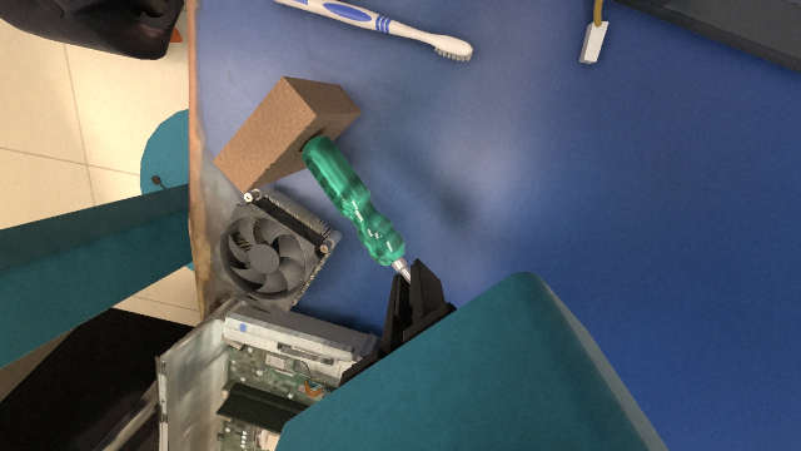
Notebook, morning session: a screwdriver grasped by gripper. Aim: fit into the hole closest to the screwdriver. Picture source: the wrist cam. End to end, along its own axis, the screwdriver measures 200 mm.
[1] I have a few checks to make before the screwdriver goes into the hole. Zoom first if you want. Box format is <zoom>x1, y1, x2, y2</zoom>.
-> <zoom>250, 80, 410, 240</zoom>
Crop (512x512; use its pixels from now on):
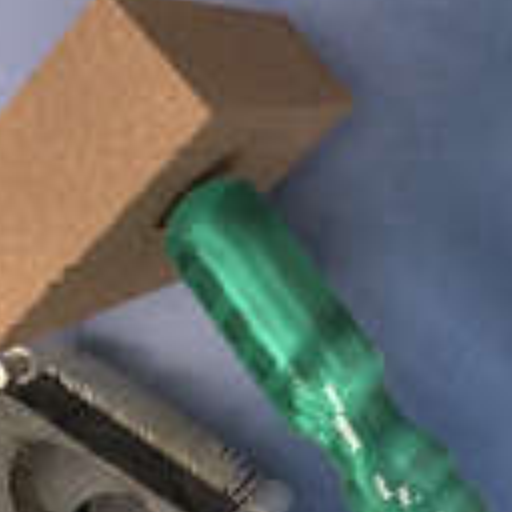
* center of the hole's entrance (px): [200, 188]
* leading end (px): [198, 205]
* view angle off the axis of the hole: 78 degrees
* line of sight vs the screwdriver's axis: 65 degrees
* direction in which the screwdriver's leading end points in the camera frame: [-0.60, -0.79, 0.08]
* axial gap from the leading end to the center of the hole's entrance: 1.9 mm
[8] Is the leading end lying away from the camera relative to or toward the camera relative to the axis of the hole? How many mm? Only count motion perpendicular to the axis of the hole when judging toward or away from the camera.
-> Can't tell exactly from this view: probably between 0.0 mm and 16.0 mm away. A closer look or another angle would help.
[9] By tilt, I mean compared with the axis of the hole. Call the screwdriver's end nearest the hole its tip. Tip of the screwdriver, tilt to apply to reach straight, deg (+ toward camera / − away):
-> 14°
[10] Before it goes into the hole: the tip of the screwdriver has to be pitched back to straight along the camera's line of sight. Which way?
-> Toward the lens
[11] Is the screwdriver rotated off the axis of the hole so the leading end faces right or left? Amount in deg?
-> right, 4 degrees
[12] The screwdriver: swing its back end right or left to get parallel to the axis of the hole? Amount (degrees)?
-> right, 4 degrees
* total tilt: 14 degrees
